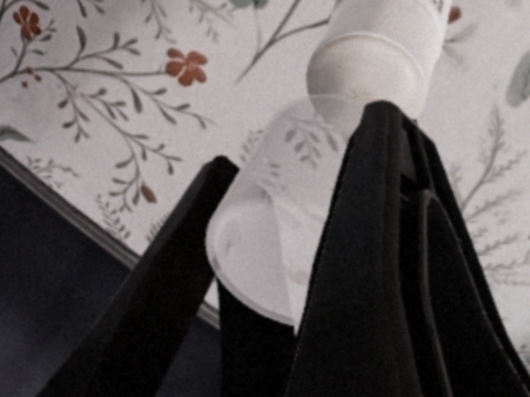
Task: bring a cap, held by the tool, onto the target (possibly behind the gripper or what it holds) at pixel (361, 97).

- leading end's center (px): (337, 162)
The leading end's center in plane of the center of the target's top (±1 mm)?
no
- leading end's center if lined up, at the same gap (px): (336, 162)
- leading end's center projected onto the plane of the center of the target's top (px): (362, 97)
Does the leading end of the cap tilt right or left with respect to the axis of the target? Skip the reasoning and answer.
right
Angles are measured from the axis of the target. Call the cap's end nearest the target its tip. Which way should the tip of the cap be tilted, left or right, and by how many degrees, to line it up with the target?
Left, 2 degrees
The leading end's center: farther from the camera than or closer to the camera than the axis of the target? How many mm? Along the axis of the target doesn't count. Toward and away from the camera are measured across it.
closer, 0.2 mm
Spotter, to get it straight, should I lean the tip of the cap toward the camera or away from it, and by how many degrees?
Toward the camera, 3°
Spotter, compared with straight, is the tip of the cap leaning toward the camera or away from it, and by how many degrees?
Away from the camera, 3°
